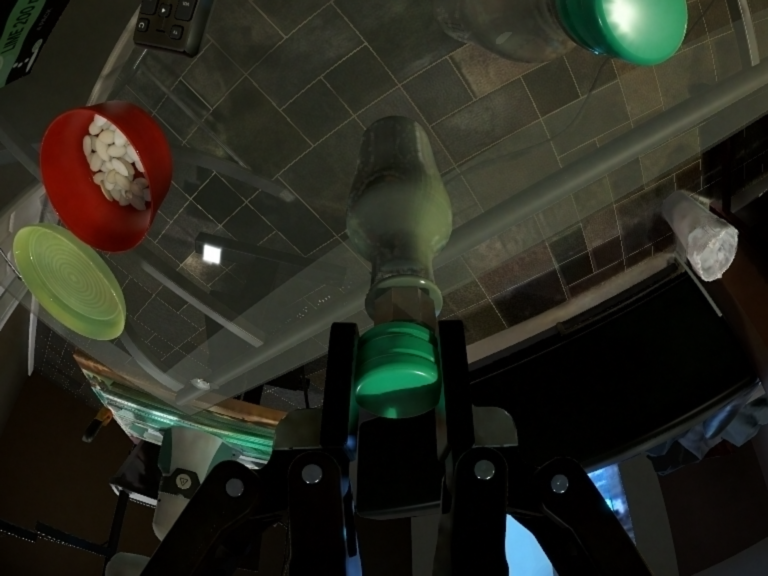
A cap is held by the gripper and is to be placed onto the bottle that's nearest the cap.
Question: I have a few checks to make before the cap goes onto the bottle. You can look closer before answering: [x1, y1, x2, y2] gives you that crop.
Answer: [320, 280, 470, 430]
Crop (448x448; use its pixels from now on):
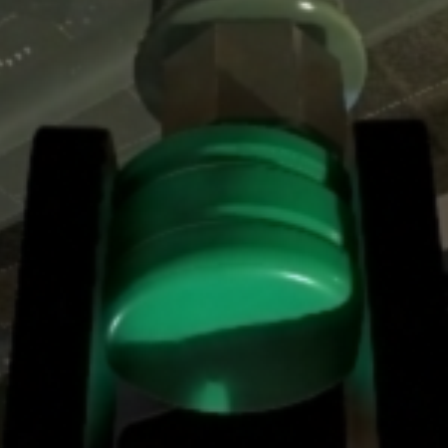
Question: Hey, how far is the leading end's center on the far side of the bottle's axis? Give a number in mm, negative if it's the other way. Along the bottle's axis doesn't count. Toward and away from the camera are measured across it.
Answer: 0.3
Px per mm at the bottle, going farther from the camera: 5.9
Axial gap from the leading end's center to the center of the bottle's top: 4.1 mm
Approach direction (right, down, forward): [0.00, -0.69, 0.72]
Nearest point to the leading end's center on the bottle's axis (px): (256, 210)
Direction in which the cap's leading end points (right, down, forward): [0.01, -0.62, 0.78]
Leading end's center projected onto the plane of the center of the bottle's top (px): (231, 181)
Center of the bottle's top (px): (255, 179)
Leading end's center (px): (232, 213)
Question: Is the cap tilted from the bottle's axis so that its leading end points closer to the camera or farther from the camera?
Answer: Farther
